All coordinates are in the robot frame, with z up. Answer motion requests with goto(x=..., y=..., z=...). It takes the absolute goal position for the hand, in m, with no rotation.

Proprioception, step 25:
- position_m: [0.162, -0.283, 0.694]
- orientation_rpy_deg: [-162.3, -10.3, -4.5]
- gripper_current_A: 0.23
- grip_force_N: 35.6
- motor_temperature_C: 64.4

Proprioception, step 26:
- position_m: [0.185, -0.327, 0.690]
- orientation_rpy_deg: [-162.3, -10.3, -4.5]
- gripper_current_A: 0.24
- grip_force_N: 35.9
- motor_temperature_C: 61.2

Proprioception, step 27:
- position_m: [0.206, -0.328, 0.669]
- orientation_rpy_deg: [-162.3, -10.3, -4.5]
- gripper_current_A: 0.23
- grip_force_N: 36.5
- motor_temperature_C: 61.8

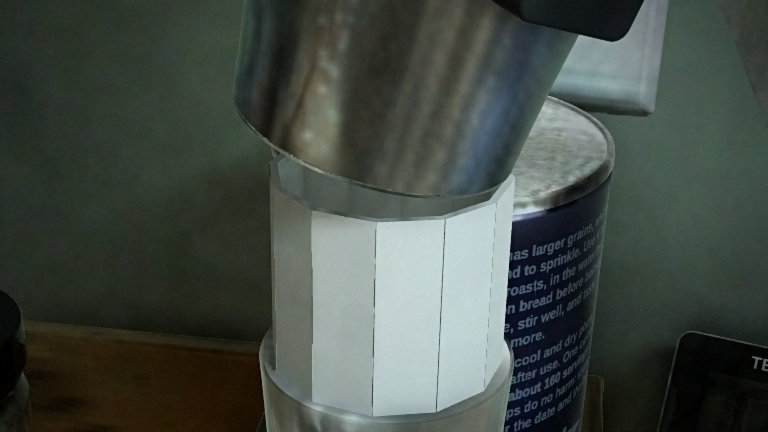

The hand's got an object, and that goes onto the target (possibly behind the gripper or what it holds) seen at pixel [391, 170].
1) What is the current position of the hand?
[0.206, -0.328, 0.669]
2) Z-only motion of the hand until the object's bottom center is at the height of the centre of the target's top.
goto(x=0.206, y=-0.328, z=0.659)
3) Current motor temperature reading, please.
61.8 C
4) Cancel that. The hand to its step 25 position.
goto(x=0.162, y=-0.283, z=0.694)
